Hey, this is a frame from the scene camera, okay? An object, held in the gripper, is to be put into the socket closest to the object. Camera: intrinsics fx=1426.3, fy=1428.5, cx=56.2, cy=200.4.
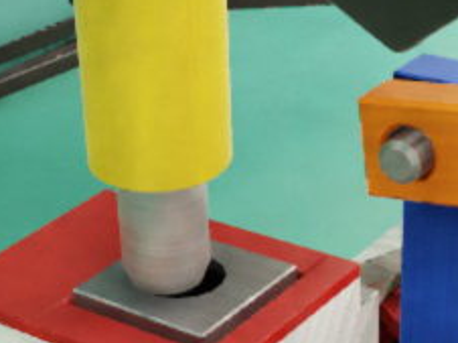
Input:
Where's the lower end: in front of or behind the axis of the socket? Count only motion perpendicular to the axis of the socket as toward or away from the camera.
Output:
In front
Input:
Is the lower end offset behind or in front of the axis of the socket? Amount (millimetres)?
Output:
2 mm in front
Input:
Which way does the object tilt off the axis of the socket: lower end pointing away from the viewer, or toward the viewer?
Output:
Away
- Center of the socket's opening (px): (180, 275)
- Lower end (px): (167, 275)
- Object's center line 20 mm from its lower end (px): (160, 164)
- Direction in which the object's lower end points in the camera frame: [0.09, 0.87, 0.48]
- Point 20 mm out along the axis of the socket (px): (173, 163)
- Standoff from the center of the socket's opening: 1 mm
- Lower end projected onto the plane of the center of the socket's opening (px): (167, 282)
